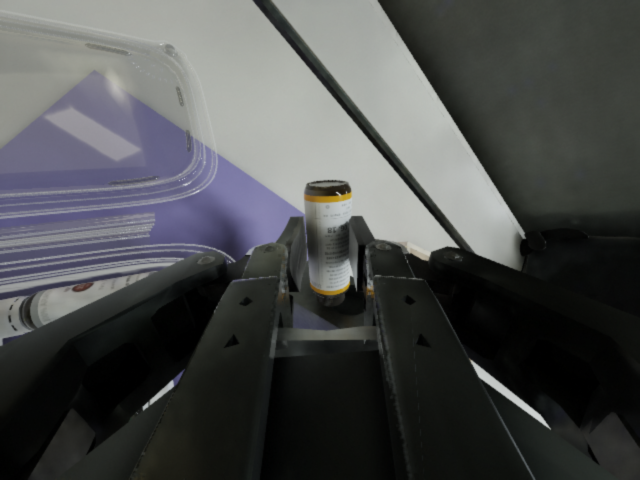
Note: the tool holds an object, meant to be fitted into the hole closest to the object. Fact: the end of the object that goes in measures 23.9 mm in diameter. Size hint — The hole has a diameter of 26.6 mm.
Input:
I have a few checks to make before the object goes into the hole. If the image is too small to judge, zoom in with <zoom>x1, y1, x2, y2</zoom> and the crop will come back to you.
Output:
<zoom>240, 150, 470, 380</zoom>
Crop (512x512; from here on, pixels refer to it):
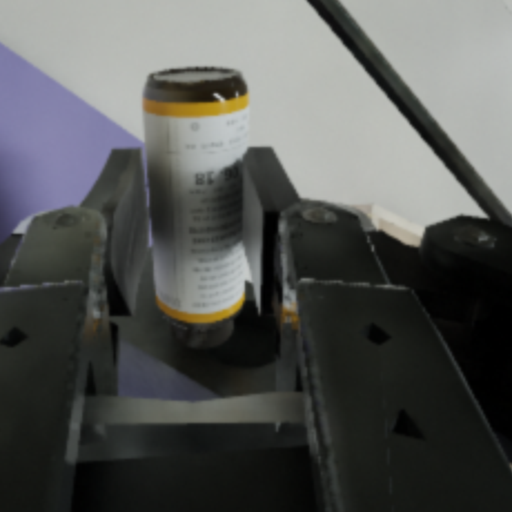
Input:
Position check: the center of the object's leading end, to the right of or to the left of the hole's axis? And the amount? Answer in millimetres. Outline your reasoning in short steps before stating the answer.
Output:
Leading end at (200, 326), hole at (242, 331)
Gap along the axis ≈ 3.0 mm
Pushed straight in, it lands at (200, 333)
Its miss has a component of 41.5 px to the left
Scale that way ≈ 3.49 px/mm
Offset = 41.5 / 3.49 = 11.9 mm
Answer: Left, 11.9 mm
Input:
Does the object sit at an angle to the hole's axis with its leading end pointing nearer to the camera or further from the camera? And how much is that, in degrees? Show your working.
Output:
If it were straight, the object would be seen about 45° from end-on
It's seen about 51° from end-on
Its tail end leans 51 - 45 = 6° further from the camera, so its leading end points nearer to the camera
Answer: Nearer, 6°
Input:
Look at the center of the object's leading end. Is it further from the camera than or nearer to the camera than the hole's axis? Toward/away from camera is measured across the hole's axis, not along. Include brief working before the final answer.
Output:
Leading end at (200, 326), hole at (242, 331)
Gap along the axis ≈ 3.0 mm
Pushed straight in, it lands at (200, 333)
Its miss has a component of 4.0 px nearer to the camera
Scale that way ≈ 2.58 px/mm
Offset = 4.0 / 2.58 = 1.6 mm
Answer: Nearer
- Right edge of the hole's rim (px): (289, 332)
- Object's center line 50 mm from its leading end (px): (196, 159)
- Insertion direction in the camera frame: [0.05, 0.87, 0.49]
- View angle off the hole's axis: 45°
